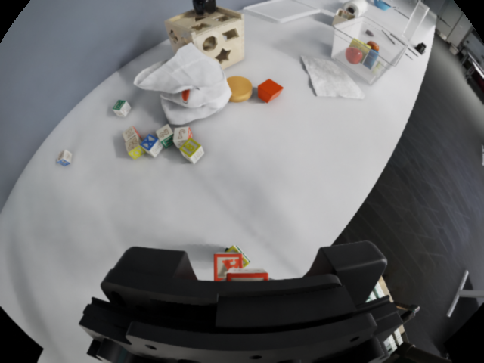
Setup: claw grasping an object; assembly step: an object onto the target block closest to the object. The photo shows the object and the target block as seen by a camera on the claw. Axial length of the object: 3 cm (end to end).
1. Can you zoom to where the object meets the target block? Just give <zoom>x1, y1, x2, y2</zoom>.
<zoom>180, 190, 310, 320</zoom>
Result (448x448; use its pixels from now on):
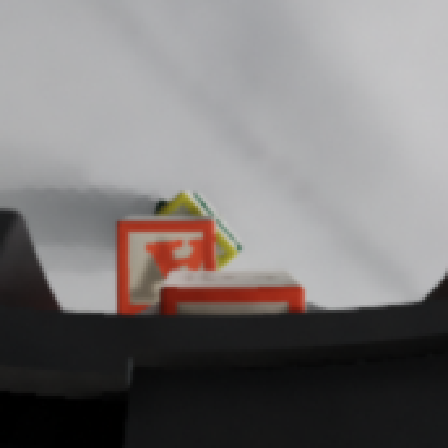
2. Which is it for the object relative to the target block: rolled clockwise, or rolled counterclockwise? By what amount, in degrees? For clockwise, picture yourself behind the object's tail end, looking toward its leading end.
clockwise, 1°
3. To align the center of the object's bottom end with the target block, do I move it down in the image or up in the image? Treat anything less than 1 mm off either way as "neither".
up
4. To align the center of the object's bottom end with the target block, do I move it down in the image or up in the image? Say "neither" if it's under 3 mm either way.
up
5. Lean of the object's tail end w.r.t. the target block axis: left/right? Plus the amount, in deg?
Can't tell exactly from this view: probably between 30° left and 12° right. A closer look or another angle would help.
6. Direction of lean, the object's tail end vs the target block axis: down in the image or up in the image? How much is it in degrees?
Unclear from this view: somewhere between 9° up and 32° down. I'd look again from closer, or from another side.
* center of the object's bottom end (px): (229, 327)
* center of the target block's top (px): (166, 269)
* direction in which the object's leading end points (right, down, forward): [0.00, 0.32, 0.95]
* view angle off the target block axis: 9°
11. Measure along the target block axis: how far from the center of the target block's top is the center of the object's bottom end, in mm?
Unclear when looking along the axis: probably 16 to 37 mm. A look from the side would help.
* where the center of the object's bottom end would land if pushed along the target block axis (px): (227, 304)
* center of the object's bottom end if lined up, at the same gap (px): (155, 285)
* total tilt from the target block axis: 1°
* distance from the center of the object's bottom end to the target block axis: 21.2 mm
